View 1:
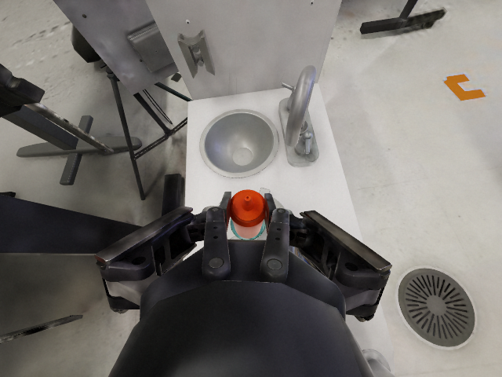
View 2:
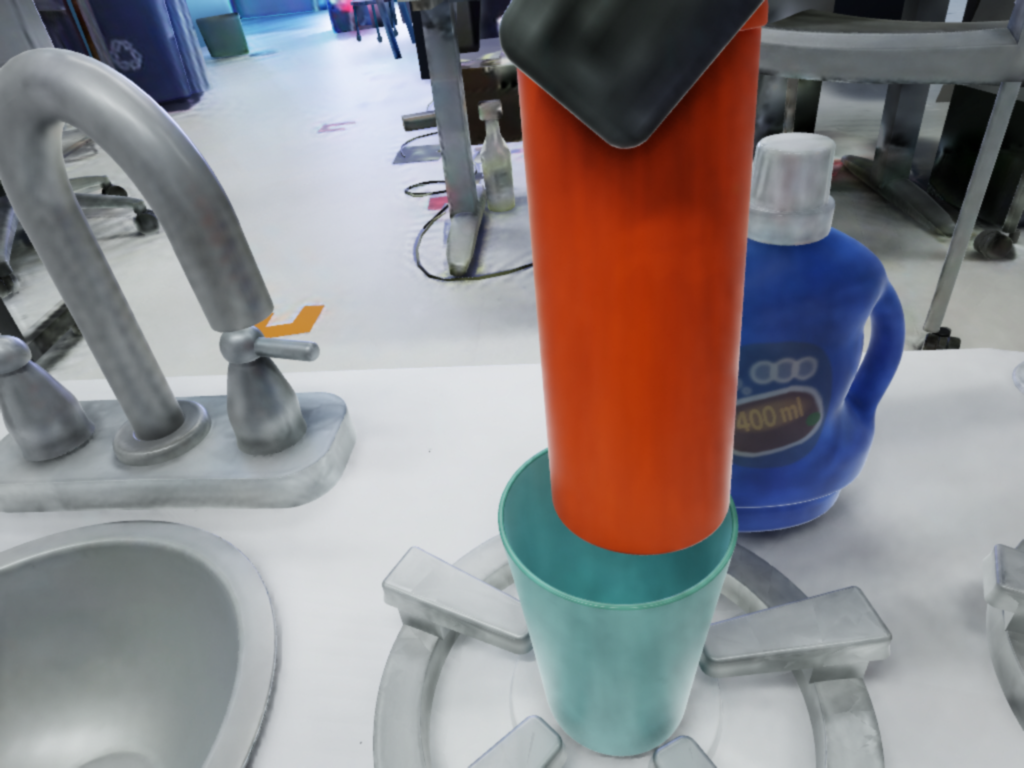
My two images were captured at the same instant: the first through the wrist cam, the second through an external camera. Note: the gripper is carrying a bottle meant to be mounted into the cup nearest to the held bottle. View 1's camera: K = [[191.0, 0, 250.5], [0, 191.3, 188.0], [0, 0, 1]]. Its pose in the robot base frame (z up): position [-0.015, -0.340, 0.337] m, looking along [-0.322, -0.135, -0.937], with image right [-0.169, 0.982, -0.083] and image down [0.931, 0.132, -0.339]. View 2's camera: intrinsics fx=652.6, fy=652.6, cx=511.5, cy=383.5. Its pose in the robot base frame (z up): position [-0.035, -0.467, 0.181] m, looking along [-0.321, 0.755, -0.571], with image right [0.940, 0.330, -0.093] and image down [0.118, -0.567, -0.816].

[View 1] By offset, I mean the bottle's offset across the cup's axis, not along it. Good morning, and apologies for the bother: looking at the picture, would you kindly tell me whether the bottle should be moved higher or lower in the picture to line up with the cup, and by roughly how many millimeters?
Higher, by 4.8 mm
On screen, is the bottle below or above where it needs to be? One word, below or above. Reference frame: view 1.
below
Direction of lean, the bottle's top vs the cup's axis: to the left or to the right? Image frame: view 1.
right
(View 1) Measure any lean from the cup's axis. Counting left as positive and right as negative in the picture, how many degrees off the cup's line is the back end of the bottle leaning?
-6°
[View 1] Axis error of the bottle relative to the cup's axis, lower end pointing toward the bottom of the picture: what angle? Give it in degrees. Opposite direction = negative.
2
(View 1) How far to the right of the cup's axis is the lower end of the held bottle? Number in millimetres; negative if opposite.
0.3
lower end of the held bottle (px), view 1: (247,225)
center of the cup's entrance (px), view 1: (247,221)
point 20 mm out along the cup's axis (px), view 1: (246,219)
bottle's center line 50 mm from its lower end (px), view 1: (247,216)
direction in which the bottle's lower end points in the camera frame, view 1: [-0.01, 0.37, 0.93]
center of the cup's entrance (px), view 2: (614,508)
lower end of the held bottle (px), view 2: (638,496)
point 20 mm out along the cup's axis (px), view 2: (614,433)
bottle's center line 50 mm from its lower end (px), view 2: (635,259)
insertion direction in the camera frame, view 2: [0.09, 0.82, 0.57]
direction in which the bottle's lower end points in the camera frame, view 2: [0.10, 0.87, 0.49]
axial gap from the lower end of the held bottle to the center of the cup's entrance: 3.5 mm
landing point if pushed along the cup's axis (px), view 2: (638,508)
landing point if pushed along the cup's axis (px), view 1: (248,225)
